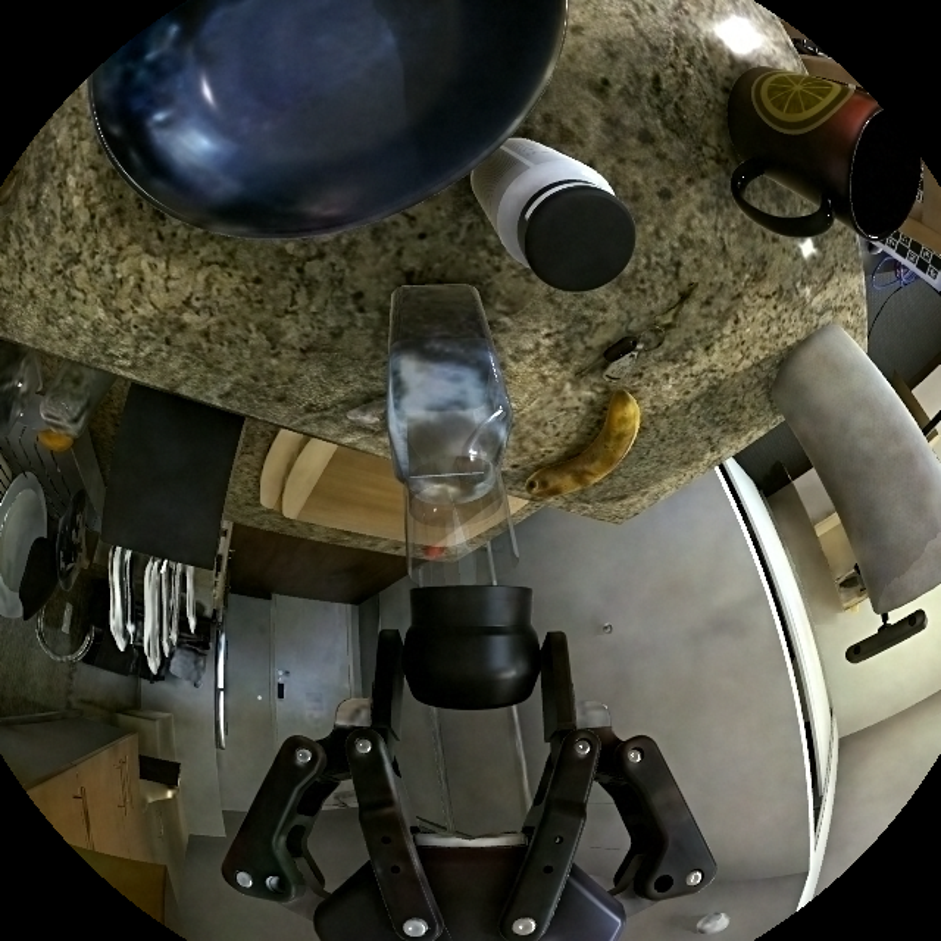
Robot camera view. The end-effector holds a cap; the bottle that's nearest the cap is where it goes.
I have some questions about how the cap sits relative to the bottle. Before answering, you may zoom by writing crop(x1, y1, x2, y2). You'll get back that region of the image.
crop(350, 490, 570, 710)
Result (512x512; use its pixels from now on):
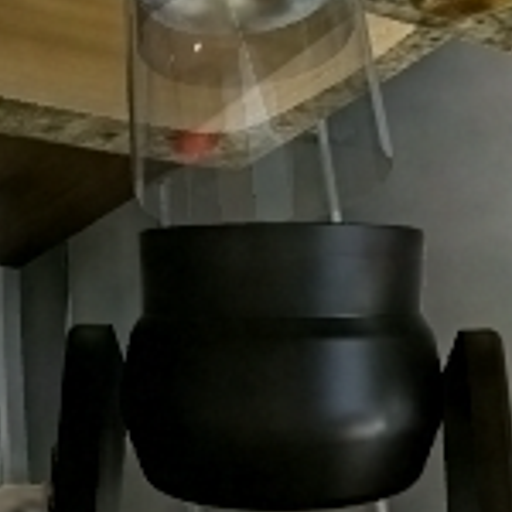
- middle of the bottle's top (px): [265, 192]
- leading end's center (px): [281, 235]
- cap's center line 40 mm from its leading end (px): [282, 471]
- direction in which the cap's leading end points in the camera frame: [0.00, -0.92, 0.39]
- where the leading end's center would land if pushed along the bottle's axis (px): [276, 192]
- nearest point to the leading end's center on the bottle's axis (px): [271, 235]
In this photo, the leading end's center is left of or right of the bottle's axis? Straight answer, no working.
right
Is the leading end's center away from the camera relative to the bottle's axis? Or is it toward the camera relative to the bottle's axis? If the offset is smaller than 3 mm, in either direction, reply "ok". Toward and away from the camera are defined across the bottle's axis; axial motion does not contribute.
ok
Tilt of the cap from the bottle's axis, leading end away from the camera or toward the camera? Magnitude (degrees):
toward, 11°
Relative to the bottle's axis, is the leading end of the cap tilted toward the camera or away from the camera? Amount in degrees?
toward, 11°
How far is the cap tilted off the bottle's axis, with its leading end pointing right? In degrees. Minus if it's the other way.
7
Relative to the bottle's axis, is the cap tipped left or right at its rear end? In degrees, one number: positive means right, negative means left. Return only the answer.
-7
